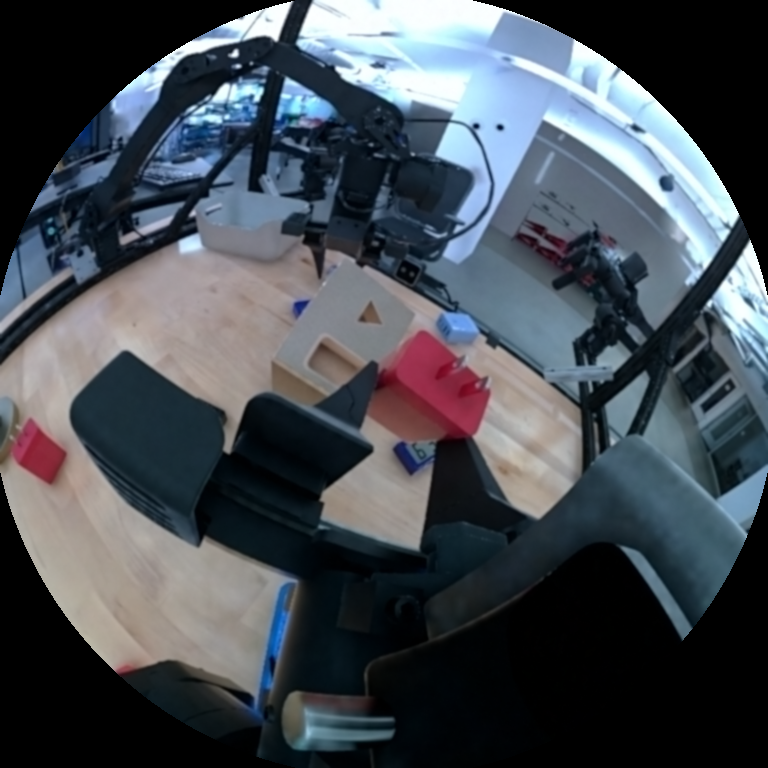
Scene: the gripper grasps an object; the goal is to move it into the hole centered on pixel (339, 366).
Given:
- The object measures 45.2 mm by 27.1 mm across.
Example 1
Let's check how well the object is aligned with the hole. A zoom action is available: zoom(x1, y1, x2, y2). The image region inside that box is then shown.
zoom(270, 240, 530, 500)
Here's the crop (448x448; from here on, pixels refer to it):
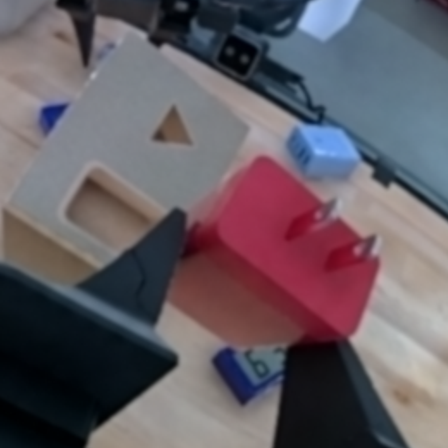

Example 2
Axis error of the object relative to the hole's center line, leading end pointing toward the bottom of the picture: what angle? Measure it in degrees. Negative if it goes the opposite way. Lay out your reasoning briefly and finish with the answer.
Leading end at (207, 285)
50 mm back along its center line: (297, 251)
If it were straight, that would be at (307, 301)
The difference has a component of 50.6 px toward the top of the picture
At about 4.07 px/mm, that's 50.6 / 4.07 = 12.4 mm
Its rear end leans asin(12.4 / 50) = 14° that way, so its leading end points toward the bottom of the picture
=> 14

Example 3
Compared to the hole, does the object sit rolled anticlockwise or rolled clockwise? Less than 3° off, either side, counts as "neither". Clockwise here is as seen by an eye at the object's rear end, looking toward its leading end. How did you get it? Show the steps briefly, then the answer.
Across its leading end, its midline runs from (153, 245) to (257, 322)
Matched to the hole, that would run from (150, 252) to (260, 316)
So it's rolled about 6° clockwise
=> Clockwise

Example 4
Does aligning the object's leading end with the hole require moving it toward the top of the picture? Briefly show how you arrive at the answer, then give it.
Leading end at (207, 285), hole at (119, 217)
Gap along the axis ≈ 65.9 mm
Pushed straight in, it lands at (136, 273)
Its miss has a component of 55.8 px toward the bottom of the picture
Scale that way ≈ 2.19 px/mm
Offset = 55.8 / 2.19 = 25.5 mm
=> Yes

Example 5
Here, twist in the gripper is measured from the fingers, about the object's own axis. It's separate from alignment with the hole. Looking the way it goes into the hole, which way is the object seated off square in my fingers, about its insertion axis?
Clockwise

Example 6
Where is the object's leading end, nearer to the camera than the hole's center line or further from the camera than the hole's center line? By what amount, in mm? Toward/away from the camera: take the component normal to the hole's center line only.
Further, 9.3 mm

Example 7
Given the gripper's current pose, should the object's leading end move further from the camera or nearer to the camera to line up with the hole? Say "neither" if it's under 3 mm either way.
Nearer

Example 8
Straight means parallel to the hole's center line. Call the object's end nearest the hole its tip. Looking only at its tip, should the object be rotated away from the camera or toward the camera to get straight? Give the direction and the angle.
Toward the camera, 3°

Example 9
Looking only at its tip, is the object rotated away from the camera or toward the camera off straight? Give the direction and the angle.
Away from the camera, 3°

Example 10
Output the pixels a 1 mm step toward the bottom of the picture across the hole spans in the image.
2.2

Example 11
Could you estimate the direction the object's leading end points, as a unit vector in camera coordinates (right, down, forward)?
[-0.42, 0.24, 0.88]
